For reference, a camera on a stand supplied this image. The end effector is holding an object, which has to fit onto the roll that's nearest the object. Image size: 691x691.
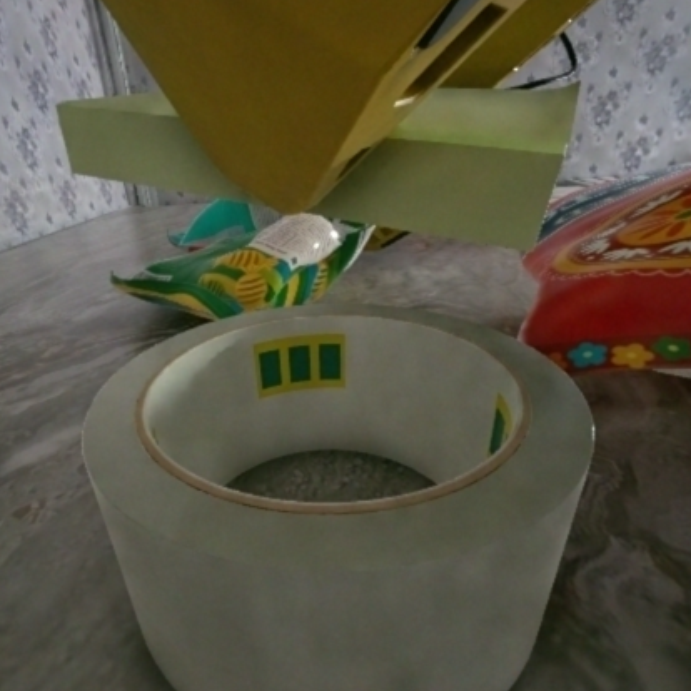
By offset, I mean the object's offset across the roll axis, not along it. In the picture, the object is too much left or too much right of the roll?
Too much right
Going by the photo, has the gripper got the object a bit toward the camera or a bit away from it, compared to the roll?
A bit away from the camera, 17.8 mm.
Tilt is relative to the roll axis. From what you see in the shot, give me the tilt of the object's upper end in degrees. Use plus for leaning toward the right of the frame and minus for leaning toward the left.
5°
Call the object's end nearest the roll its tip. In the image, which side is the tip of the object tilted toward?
Left
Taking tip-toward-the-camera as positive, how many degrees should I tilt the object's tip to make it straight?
8 degrees
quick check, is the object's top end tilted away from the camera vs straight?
no
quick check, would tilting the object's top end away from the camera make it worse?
no
